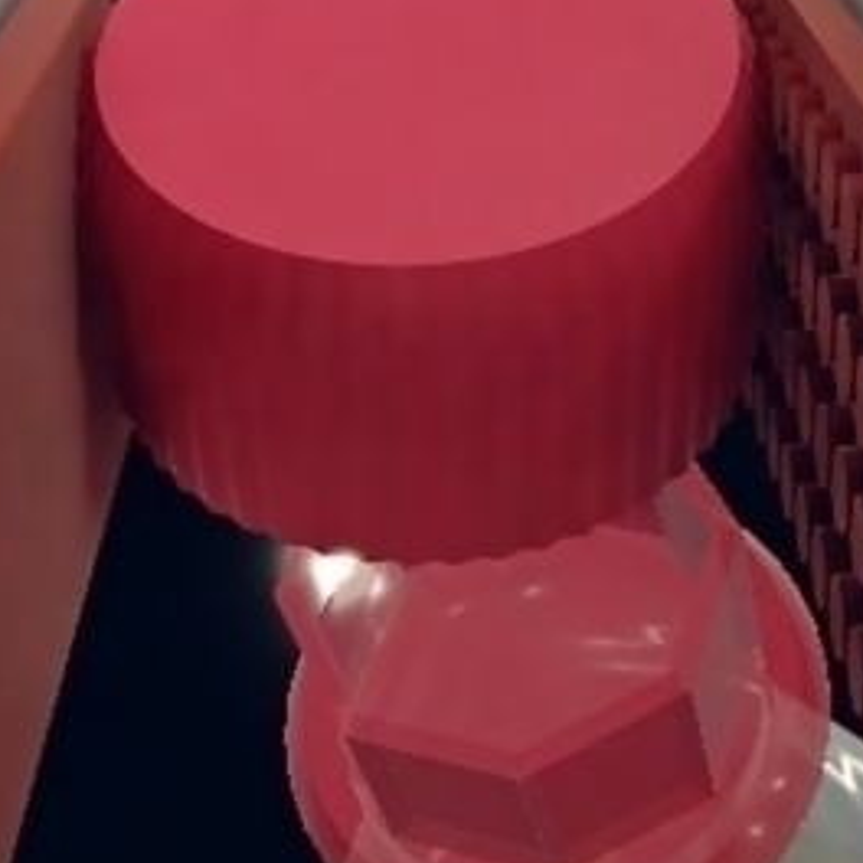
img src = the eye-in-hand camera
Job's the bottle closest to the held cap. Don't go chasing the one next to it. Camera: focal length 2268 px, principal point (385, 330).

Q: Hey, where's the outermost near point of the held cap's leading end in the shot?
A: (519, 556)
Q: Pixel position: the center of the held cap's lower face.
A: (430, 313)
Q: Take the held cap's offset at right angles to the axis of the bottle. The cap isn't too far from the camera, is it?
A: Yes, it is.
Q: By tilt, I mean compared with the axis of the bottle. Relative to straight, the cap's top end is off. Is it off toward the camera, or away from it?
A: away
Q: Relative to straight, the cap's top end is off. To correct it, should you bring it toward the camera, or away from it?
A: toward
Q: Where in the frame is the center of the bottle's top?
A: (503, 562)
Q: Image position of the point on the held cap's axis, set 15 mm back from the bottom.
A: (416, 62)
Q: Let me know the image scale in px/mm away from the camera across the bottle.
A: 16.0
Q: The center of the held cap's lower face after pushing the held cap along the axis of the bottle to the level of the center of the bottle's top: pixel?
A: (501, 525)
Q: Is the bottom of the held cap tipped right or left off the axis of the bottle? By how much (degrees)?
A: left, 11°
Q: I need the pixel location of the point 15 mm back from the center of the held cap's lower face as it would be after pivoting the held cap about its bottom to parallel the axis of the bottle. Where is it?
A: (359, 99)
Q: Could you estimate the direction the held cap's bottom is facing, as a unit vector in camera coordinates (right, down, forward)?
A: [0.05, 0.70, 0.71]
